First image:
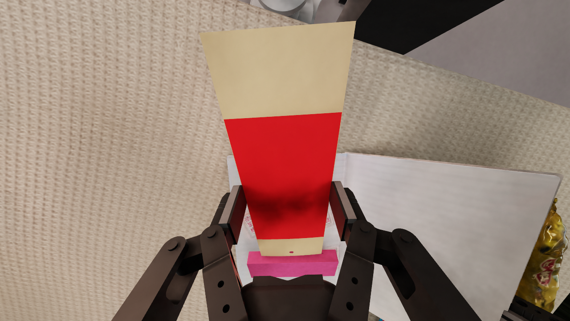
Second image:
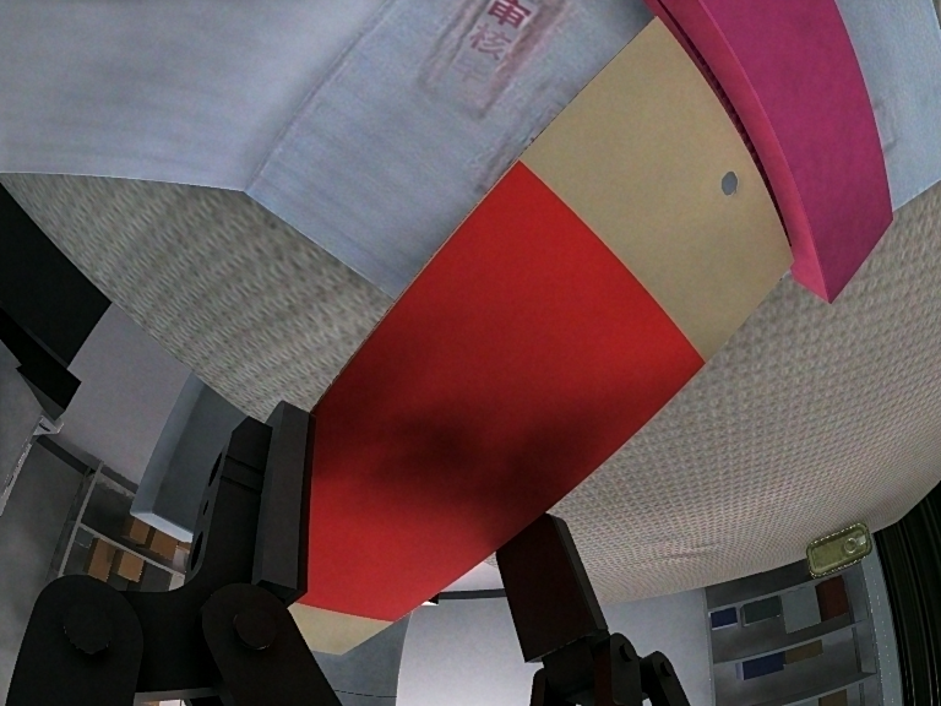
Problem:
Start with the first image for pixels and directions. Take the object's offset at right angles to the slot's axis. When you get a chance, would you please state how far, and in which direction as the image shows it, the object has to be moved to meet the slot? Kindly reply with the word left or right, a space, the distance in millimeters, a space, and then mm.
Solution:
right 2.5 mm
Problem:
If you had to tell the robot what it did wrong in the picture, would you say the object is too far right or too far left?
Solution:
I'd say it's too far left.
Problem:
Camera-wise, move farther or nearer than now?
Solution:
Farther
